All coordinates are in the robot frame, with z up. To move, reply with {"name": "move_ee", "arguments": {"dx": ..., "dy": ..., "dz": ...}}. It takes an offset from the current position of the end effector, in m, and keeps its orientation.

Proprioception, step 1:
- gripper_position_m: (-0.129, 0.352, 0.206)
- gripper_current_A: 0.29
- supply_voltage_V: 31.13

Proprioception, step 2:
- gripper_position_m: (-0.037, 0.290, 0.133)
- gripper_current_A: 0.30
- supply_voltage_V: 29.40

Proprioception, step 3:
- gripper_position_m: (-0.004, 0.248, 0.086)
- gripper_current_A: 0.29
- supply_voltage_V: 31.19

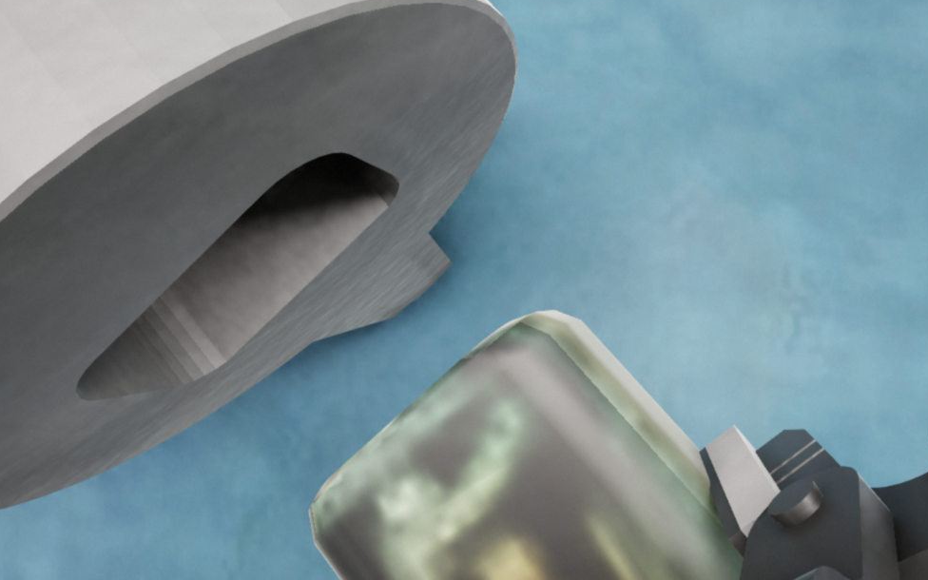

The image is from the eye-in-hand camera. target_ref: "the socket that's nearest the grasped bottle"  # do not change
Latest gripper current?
0.29 A

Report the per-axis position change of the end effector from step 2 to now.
(0.033, -0.042, -0.047)
